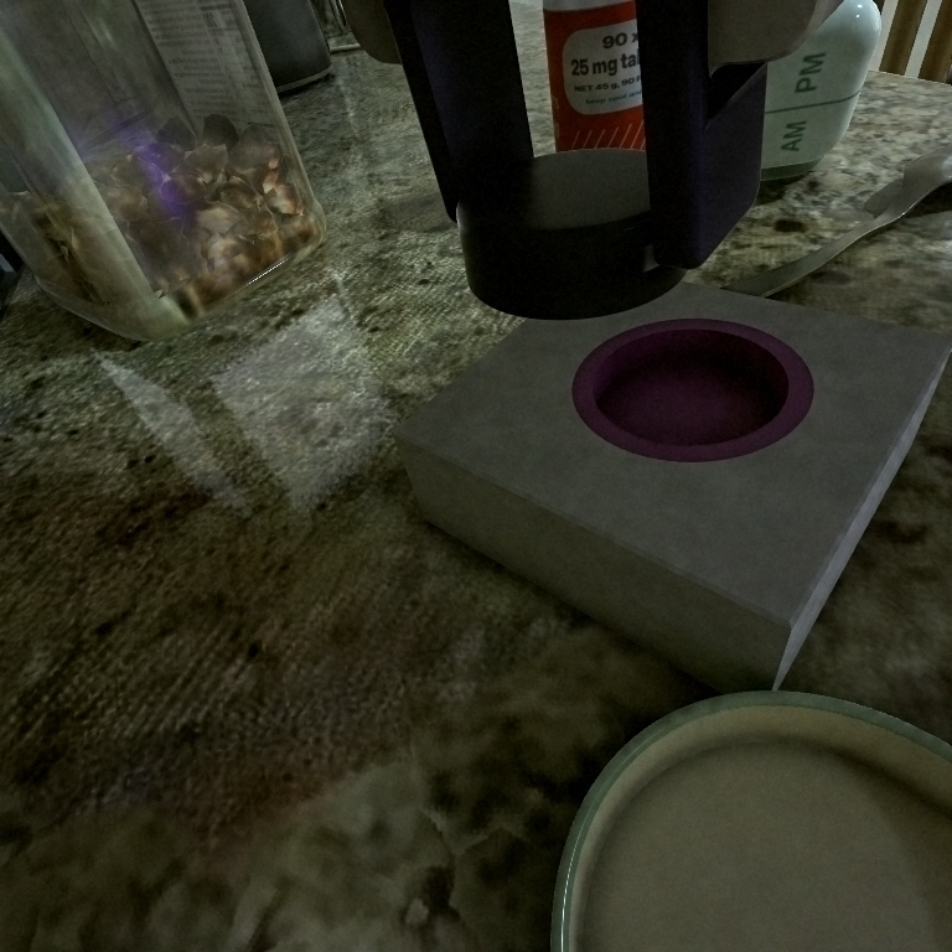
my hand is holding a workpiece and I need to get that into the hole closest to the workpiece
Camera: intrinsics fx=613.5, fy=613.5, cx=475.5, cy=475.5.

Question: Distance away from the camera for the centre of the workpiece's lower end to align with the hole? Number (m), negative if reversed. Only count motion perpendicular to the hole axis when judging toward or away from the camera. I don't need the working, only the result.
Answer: 0.0092
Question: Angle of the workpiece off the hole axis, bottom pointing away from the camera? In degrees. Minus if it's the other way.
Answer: -3
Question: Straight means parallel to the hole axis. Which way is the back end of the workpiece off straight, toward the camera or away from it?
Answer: Away from the camera, by 3°.
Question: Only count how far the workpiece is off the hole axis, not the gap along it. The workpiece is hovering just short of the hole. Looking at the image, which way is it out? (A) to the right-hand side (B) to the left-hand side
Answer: B
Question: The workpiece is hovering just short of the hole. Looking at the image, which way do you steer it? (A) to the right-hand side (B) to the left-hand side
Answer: A
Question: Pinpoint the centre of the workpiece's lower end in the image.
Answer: [575, 266]
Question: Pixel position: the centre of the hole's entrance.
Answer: [686, 381]
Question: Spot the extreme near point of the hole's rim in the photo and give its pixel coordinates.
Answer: [692, 445]
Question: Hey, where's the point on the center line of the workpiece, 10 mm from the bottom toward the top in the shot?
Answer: [573, 210]
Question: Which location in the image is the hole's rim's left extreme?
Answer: [592, 385]
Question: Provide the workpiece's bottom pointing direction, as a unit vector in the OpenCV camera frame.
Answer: [0.14, 0.72, 0.68]
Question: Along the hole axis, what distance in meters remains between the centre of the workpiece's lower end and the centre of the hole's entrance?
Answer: 0.0349 m
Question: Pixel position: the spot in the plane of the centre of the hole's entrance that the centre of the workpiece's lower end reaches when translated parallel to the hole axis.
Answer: [586, 411]
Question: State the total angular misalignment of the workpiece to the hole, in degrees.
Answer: 4 degrees
